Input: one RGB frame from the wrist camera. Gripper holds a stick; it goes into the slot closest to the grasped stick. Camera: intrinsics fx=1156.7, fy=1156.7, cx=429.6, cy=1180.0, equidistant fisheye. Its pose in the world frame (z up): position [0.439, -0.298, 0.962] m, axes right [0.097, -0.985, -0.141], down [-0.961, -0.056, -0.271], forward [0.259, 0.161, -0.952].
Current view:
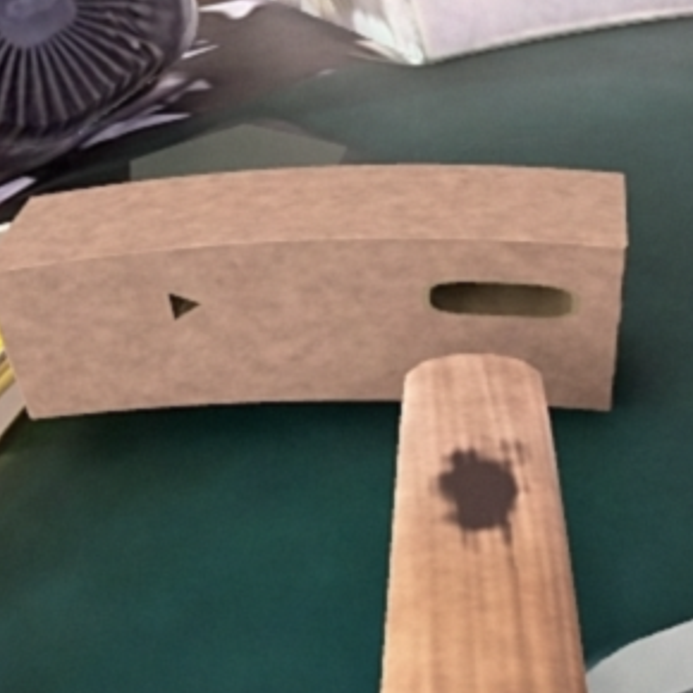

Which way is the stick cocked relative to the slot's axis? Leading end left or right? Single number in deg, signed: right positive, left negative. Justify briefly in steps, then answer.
Leading end at (472, 358)
50 mm back along its center line: (479, 546)
If it were straight, that would be at (445, 551)
The difference has a component of 32.7 px right
At about 7.28 px/mm, that's 32.7 / 7.28 = 4.5 mm
Its tail end leans asin(4.5 / 50) = 5° that way, so its leading end points left
Final answer: -5
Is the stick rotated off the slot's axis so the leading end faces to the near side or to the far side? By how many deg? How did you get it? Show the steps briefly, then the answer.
If it were straight, the stick would be seen about 34° from end-on
It's seen about 33° from end-on
Its tail end leans 34 - 33 = 1° to the near side, so its leading end points to the far side
Final answer: 1° to the far side
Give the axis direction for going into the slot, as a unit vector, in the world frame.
[1.00, 0.00, 0.00]
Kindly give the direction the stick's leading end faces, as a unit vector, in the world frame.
[1.00, 0.09, -0.01]
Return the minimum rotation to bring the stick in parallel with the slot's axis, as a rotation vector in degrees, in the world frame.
[0, -1, -5]
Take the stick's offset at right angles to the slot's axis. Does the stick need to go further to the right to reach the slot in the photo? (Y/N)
Y
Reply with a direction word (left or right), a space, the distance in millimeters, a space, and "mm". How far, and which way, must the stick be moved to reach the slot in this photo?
right 3.4 mm
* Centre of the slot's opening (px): (500, 299)
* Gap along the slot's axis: 20.8 mm
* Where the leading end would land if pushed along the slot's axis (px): (481, 298)
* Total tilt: 5°
